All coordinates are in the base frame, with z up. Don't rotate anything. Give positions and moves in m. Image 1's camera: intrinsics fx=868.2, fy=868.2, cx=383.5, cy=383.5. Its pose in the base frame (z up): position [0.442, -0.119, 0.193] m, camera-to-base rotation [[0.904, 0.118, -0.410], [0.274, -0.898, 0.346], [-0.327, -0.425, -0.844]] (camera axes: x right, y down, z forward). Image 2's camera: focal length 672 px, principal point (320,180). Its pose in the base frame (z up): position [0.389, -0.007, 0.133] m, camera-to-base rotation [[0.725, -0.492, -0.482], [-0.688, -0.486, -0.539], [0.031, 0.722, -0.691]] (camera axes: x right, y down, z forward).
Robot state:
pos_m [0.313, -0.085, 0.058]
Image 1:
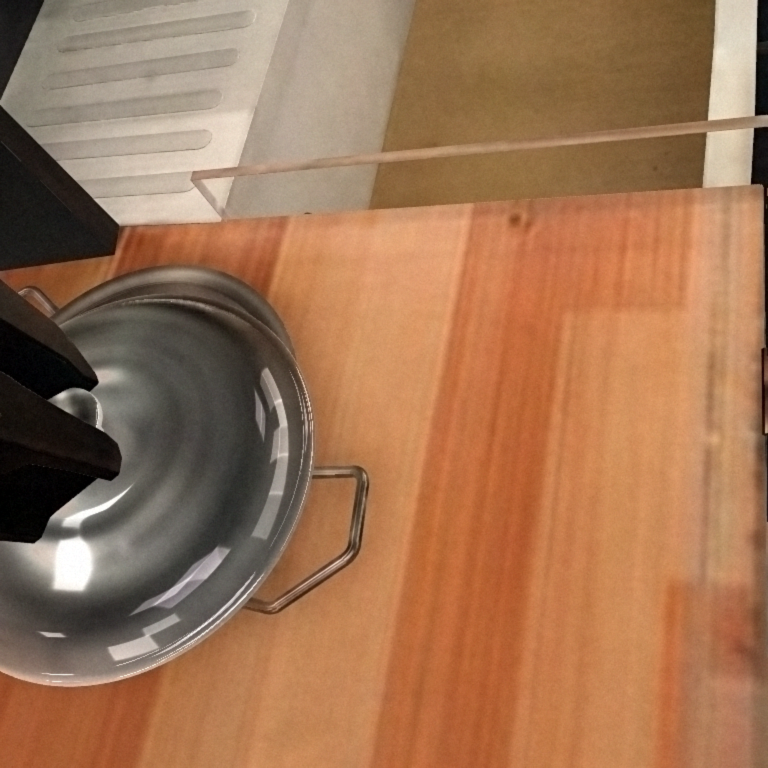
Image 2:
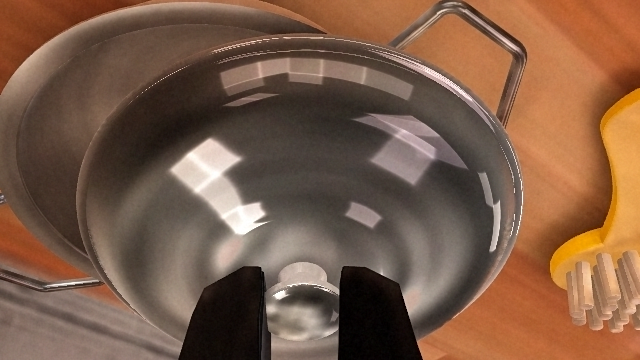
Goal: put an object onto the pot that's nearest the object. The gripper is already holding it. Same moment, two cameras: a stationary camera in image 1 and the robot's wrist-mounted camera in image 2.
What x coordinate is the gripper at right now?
0.313

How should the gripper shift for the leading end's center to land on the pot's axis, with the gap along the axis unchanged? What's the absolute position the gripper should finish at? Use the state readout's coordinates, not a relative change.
[0.298, -0.072, 0.058]
